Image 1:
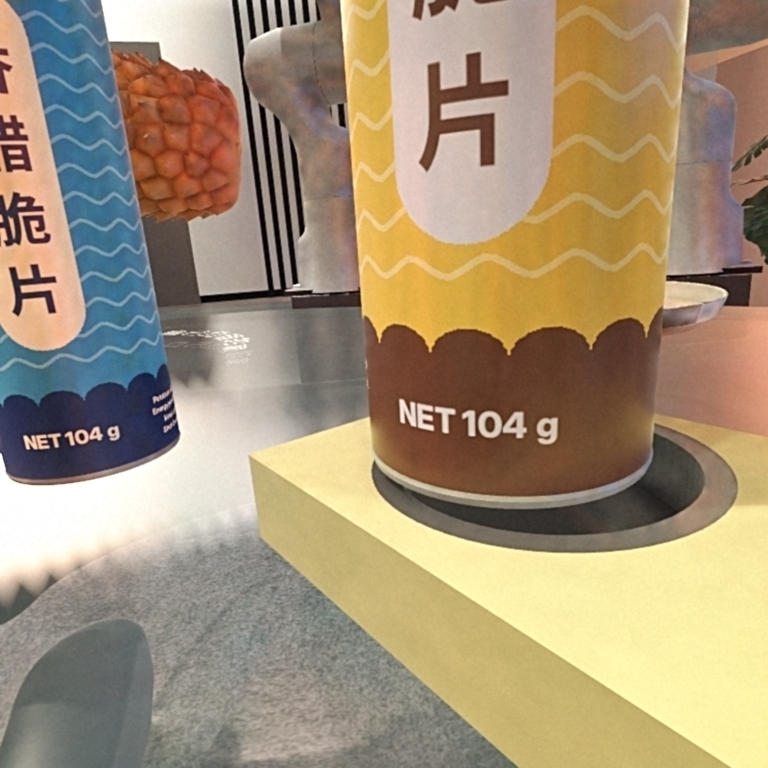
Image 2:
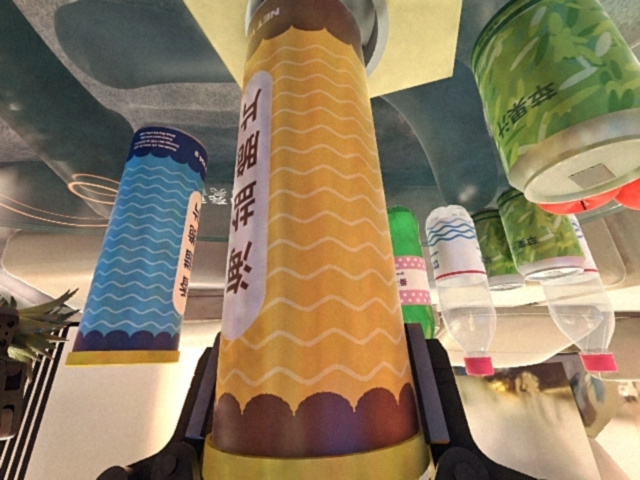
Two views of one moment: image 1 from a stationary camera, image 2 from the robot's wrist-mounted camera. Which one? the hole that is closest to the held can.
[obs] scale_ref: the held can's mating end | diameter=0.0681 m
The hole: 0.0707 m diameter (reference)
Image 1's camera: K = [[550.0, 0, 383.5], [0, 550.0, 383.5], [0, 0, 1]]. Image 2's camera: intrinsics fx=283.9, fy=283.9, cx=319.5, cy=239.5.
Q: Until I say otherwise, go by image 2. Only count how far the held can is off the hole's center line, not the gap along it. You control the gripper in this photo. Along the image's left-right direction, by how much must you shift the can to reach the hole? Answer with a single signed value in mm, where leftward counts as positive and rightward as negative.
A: -7.7 mm

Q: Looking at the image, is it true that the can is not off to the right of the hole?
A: Yes

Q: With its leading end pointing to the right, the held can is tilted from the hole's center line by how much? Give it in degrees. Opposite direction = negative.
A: -1

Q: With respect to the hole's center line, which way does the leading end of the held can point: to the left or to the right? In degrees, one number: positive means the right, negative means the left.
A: -1

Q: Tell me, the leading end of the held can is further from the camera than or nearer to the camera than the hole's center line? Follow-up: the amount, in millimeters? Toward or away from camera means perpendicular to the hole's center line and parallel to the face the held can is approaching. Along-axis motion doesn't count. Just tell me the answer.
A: Further, 5.0 mm

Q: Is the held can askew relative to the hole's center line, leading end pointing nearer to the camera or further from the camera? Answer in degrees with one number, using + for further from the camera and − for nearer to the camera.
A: 1

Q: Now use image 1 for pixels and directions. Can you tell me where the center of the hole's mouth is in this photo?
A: x=539, y=458

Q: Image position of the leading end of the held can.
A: x=504, y=443

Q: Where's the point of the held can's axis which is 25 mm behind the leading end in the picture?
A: x=504, y=347

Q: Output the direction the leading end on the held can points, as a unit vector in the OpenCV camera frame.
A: [0.06, 0.96, 0.28]

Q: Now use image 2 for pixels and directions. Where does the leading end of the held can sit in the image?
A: x=304, y=52

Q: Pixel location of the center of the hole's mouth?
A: x=317, y=41

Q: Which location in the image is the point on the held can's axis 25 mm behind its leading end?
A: x=305, y=81

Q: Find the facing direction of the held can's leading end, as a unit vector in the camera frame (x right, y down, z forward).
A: [-0.04, -0.92, 0.39]

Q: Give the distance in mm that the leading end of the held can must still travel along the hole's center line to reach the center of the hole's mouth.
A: 2.3 mm

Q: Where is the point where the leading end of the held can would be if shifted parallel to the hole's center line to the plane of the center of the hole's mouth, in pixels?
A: x=304, y=50

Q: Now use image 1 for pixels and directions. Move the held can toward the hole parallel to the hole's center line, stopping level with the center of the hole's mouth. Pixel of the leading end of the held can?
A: x=504, y=451
